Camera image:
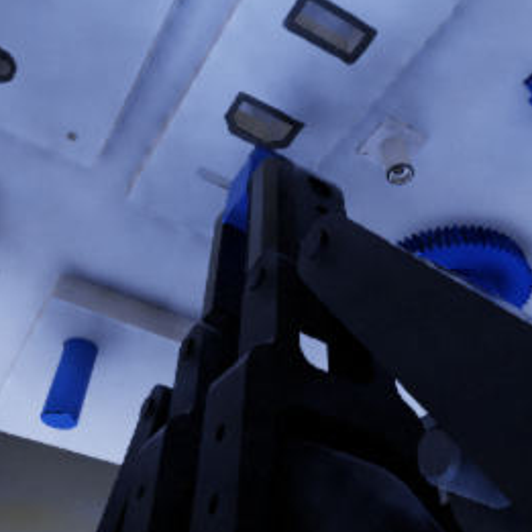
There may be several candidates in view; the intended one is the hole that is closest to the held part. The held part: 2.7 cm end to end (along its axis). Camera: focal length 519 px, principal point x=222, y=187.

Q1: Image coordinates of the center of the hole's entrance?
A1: x=260, y=125
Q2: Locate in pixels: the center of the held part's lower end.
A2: x=275, y=165
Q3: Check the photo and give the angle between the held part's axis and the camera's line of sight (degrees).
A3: 35 degrees
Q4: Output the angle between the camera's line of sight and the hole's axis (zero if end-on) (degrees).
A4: 34 degrees
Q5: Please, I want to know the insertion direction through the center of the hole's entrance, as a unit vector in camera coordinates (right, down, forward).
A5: [0.07, -0.65, 0.76]
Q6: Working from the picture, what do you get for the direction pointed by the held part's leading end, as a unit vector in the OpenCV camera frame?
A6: [0.14, -0.61, 0.78]
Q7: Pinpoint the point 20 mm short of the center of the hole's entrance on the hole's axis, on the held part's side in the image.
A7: x=260, y=163
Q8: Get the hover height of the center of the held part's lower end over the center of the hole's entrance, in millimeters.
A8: 16.4 mm
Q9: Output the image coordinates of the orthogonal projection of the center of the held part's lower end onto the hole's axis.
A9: x=260, y=156
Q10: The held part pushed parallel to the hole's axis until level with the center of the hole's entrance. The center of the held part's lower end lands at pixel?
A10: x=274, y=133
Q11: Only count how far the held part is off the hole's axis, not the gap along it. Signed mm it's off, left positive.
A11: -4.5 mm
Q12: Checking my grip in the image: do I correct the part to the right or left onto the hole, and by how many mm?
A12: Left, 4.5 mm
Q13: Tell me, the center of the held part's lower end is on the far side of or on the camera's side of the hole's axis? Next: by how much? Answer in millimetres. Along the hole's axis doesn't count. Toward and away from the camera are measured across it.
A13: Far side, 3.3 mm
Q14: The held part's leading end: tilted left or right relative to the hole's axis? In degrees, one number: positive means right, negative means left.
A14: 4
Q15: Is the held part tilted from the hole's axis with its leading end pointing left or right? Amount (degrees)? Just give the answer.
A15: Right, 4 degrees
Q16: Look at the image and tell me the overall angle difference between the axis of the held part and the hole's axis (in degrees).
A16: 5 degrees
